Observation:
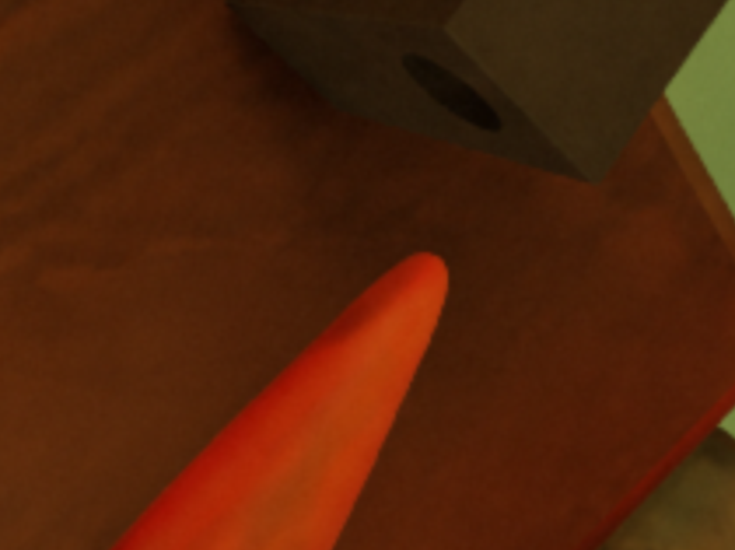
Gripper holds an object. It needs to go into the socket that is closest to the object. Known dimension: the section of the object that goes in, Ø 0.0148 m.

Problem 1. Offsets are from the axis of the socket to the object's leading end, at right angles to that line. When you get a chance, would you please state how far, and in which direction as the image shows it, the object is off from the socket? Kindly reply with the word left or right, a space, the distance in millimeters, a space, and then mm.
right 13 mm
